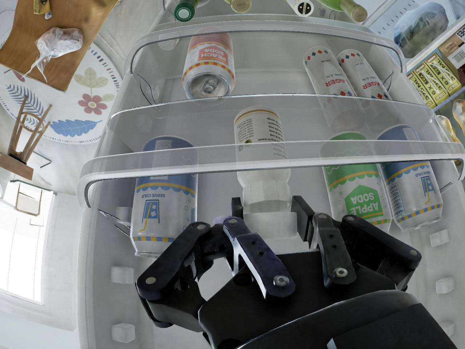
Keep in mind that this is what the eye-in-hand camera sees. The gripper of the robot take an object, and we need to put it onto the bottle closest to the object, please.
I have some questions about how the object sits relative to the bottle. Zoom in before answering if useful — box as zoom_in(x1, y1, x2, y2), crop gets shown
zoom_in(210, 160, 310, 260)
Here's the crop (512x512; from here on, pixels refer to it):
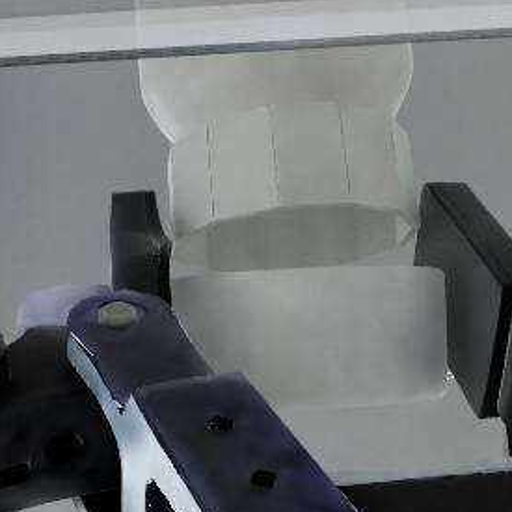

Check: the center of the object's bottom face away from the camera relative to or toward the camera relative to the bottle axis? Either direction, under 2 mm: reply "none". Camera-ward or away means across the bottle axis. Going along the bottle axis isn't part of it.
none

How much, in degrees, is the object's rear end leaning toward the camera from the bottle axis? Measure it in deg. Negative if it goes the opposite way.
-9

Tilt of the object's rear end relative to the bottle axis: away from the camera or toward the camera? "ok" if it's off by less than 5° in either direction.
Away

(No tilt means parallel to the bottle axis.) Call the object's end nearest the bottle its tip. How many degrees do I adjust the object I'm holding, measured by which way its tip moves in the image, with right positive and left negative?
-3°

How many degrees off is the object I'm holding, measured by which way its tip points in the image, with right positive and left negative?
3°
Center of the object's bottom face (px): [297, 280]
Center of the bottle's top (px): [296, 244]
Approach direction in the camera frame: [-0.04, -0.90, 0.42]
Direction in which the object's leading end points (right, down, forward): [-0.01, -0.96, 0.27]
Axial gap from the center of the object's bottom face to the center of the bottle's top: 5.7 mm
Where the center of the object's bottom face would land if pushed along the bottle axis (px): [293, 243]
